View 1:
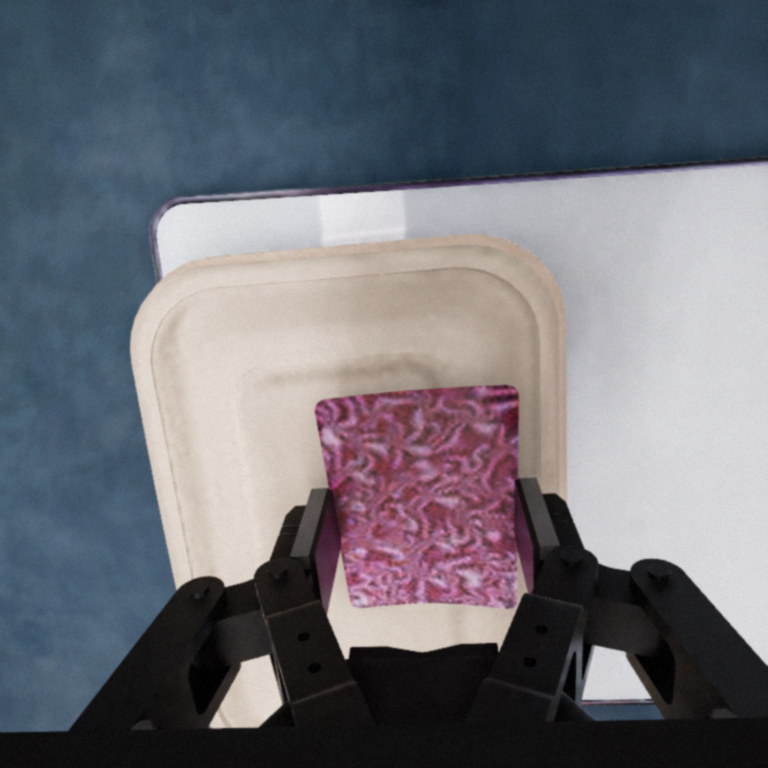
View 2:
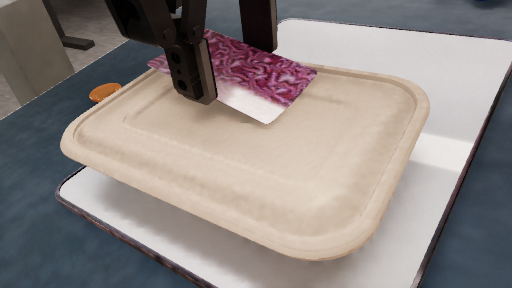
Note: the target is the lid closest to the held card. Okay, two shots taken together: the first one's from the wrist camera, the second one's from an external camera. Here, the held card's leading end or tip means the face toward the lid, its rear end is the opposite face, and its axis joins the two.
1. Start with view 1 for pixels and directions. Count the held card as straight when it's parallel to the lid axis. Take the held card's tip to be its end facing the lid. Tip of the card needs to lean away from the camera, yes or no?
Yes
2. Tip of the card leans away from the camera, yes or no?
No
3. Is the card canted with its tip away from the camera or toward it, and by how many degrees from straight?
Tip toward the camera, 14°
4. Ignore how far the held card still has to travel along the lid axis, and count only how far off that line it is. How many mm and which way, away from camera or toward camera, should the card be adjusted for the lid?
23 mm away from the camera.
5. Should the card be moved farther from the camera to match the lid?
Yes
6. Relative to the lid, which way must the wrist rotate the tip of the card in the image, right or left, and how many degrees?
Right, 3 degrees
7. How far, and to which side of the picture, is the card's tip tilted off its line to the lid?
3° to the left
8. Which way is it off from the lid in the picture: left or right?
Right
